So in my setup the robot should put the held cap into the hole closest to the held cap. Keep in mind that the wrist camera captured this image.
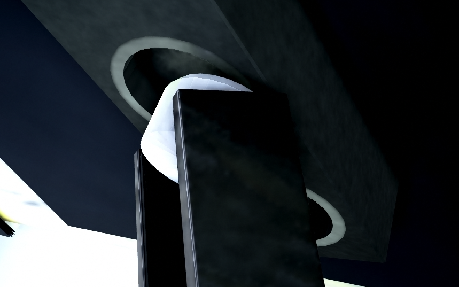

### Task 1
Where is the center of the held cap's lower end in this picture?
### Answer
[223, 108]

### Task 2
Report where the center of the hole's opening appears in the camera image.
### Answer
[184, 95]

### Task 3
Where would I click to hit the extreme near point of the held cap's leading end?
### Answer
[238, 80]

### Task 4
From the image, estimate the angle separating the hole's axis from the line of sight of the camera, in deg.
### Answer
57 degrees

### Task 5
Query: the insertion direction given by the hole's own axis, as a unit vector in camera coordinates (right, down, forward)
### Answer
[0.35, -0.73, 0.58]

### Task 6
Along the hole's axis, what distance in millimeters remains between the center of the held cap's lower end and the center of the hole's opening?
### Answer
2.0 mm

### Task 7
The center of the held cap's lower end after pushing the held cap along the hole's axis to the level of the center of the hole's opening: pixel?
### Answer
[226, 102]

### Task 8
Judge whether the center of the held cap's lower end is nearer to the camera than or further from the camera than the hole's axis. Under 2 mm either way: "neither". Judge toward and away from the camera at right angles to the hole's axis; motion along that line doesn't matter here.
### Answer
nearer

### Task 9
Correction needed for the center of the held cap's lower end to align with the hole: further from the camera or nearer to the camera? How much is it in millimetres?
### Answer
further, 4.9 mm

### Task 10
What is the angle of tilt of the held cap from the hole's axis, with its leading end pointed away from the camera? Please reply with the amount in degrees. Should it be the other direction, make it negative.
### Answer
-4

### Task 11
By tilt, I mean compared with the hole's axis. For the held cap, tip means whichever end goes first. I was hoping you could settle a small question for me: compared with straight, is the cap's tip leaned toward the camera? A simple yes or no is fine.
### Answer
Yes
